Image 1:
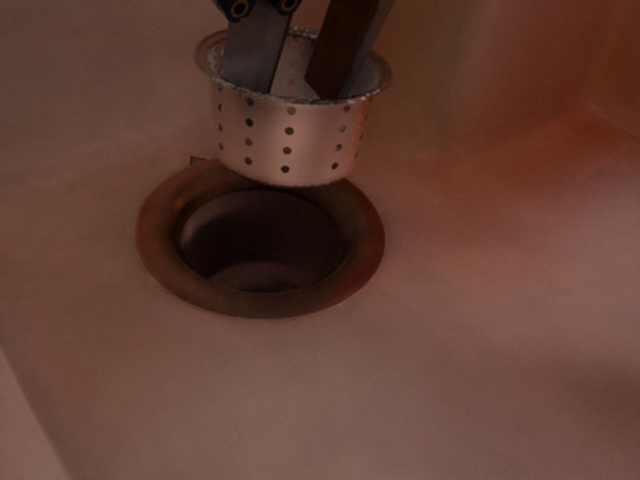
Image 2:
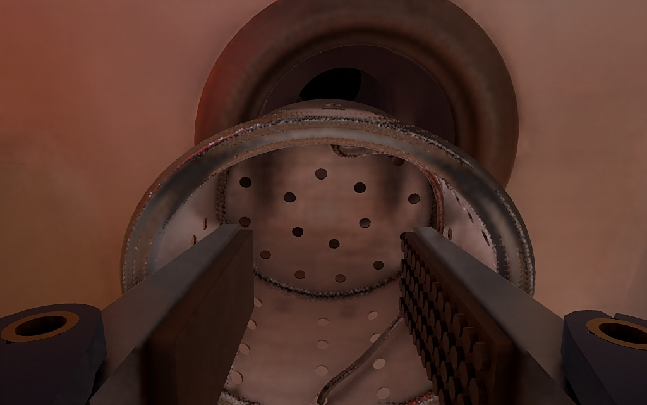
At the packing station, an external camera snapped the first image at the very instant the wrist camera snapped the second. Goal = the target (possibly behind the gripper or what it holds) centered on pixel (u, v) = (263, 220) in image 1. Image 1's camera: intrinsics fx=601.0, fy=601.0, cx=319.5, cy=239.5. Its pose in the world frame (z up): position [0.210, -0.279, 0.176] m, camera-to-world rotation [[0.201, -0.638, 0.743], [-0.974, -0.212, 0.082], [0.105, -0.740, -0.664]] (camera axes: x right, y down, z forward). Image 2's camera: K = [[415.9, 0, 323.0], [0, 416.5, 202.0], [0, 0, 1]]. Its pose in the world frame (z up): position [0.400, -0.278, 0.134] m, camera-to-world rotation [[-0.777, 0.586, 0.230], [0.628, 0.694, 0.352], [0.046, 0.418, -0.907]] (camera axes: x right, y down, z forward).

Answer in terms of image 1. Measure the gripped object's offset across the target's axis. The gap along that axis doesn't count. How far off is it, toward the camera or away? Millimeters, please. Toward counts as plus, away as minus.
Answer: -10.5 mm
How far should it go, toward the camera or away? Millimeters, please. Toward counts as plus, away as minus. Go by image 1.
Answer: +10.5 mm
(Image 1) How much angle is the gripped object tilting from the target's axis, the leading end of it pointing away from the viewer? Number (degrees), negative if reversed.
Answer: -5
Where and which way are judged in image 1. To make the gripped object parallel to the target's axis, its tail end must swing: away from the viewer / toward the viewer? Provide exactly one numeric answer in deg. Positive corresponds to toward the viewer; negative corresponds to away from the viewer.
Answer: +5
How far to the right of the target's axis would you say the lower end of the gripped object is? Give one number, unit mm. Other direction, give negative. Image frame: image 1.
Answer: +7.7
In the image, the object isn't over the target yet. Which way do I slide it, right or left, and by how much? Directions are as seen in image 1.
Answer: Left, 7.7 mm
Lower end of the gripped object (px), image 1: (285, 152)
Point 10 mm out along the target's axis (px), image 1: (264, 203)
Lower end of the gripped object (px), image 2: (327, 209)
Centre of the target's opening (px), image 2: (358, 161)
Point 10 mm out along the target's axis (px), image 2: (362, 171)
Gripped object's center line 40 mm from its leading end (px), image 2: (325, 306)
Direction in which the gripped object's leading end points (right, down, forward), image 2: [0.02, -0.46, 0.89]
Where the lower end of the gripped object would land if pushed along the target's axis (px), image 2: (322, 171)
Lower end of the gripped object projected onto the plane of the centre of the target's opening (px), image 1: (280, 207)
